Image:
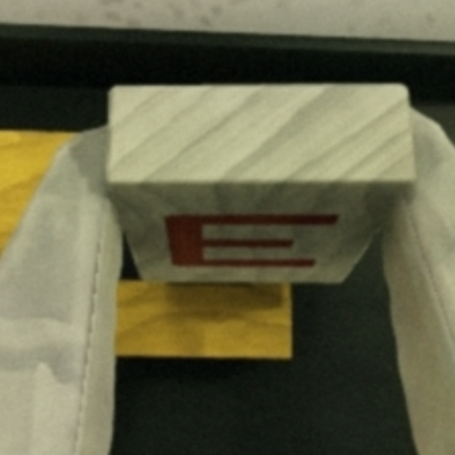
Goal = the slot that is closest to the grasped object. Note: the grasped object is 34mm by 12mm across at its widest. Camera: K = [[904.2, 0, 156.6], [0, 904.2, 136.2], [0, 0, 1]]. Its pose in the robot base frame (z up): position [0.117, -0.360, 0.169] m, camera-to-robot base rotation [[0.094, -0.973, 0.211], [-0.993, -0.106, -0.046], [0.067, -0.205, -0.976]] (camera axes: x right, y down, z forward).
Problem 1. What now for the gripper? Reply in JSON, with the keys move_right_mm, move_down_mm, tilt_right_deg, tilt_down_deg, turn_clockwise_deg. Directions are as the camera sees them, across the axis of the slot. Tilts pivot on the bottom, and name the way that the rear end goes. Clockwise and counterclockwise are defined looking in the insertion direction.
{"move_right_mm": -15.2, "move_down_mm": -1.8, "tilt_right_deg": 7, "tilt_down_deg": 8, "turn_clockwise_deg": 0}

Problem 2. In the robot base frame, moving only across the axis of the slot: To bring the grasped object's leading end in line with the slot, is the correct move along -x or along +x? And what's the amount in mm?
0 mm

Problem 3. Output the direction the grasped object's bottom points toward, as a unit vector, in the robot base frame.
[-0.14, -0.13, -0.98]

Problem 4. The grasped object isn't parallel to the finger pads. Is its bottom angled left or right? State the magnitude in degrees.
0 degrees

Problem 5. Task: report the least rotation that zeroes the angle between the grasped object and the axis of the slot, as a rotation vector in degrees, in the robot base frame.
[8, -8, 0]

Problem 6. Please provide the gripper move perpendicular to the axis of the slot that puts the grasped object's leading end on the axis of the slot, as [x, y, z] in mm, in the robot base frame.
[0.4, 15.3, 0.0]

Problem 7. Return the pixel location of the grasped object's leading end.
[241, 248]

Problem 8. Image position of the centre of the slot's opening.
[148, 242]

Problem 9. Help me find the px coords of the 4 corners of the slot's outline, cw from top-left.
[49, 200], [247, 205], [247, 284], [45, 280]

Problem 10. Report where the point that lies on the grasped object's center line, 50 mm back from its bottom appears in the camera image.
[255, 149]

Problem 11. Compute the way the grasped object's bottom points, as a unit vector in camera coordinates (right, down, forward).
[0.05, 0.35, 0.94]

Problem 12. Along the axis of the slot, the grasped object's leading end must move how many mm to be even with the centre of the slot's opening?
Unclear from nearly end-on: about 3 to 20 mm. A side view would help.

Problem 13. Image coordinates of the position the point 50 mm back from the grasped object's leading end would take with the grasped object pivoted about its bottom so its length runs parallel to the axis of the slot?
[309, 211]

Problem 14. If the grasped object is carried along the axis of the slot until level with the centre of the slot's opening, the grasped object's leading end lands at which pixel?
[231, 253]
